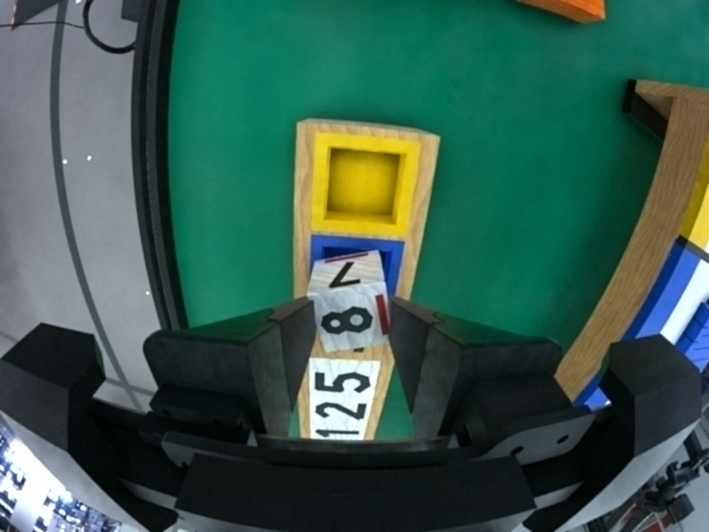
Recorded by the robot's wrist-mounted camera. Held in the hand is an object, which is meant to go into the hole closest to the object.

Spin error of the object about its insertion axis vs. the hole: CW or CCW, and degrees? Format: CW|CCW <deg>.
CCW 16

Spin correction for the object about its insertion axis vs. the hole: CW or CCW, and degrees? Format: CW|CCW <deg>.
CW 16

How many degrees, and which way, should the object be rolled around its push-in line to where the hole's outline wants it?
16° clockwise.

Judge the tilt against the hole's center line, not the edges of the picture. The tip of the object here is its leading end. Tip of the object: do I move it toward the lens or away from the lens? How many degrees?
Toward the lens, 3°

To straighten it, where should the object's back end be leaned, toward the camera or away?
It should be leaned away from the camera.

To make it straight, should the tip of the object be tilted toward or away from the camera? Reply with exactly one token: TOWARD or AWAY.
TOWARD

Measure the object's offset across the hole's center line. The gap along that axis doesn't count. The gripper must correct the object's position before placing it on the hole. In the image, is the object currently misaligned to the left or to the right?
To the left

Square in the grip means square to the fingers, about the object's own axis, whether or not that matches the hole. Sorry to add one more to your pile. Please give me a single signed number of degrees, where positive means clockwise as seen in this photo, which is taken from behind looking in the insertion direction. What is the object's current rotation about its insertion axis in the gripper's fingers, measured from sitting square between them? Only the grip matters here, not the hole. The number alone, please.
-12
